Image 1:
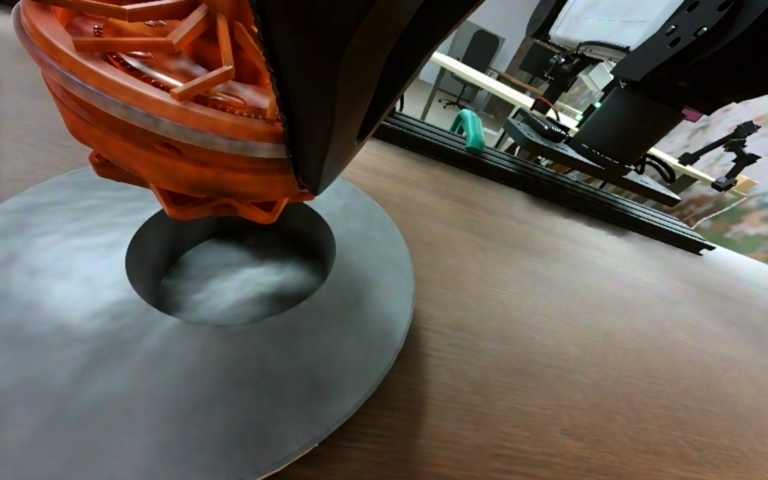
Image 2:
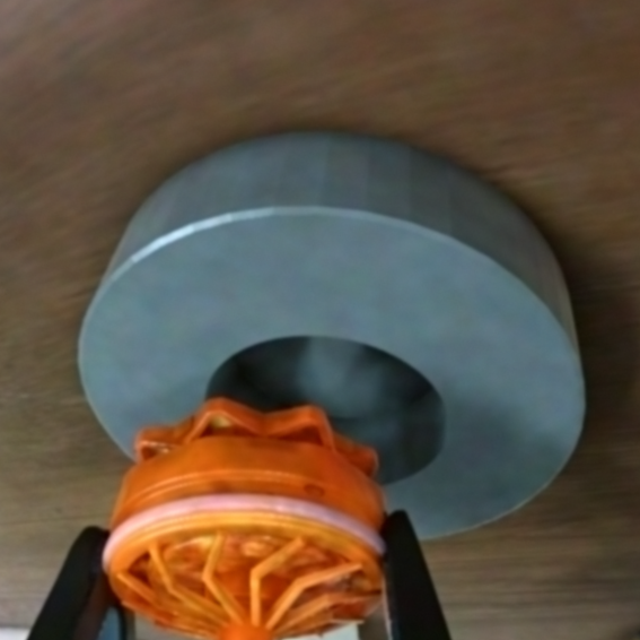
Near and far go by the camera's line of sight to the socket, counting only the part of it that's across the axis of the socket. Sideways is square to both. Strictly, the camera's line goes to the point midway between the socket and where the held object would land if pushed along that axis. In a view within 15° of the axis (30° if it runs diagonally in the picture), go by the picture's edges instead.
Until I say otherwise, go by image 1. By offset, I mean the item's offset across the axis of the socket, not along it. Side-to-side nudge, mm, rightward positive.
2.5 mm

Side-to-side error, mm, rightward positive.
-2.5 mm

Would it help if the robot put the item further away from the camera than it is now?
No

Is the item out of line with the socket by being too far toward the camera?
No

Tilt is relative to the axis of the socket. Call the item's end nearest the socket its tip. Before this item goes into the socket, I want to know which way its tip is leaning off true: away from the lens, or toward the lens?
Away from the lens

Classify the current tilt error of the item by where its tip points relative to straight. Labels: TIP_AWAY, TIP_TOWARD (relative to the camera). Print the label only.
TIP_AWAY

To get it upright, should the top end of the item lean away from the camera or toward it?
away

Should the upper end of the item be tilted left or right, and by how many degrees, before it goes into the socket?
Left, 6.4 degrees
